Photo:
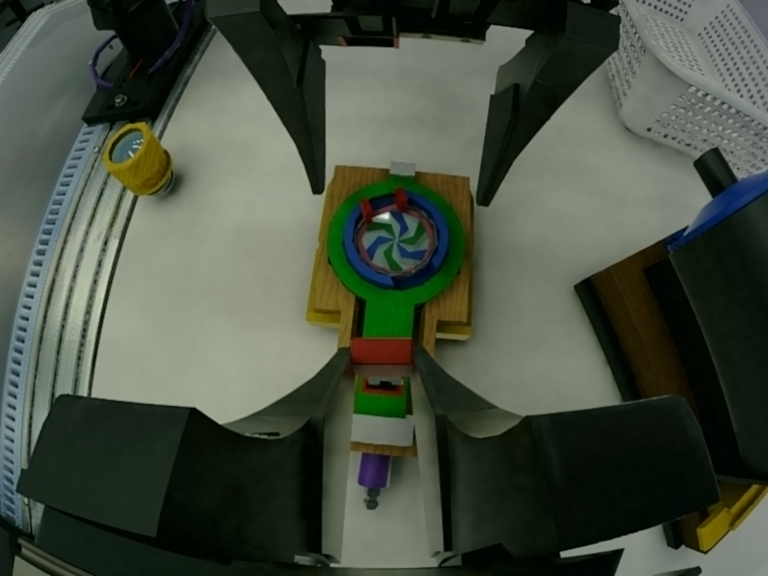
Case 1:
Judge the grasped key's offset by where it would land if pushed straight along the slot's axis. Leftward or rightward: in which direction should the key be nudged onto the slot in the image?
Leftward
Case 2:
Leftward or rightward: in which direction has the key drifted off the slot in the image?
Rightward
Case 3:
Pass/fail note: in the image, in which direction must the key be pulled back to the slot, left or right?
Left
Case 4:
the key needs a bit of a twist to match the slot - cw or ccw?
cw
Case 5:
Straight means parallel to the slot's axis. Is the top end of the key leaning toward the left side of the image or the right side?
Left side
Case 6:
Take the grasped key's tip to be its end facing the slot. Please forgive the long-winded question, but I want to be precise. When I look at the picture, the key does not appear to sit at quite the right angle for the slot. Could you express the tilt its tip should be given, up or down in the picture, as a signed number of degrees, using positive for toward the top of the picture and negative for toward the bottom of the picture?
+9.5°
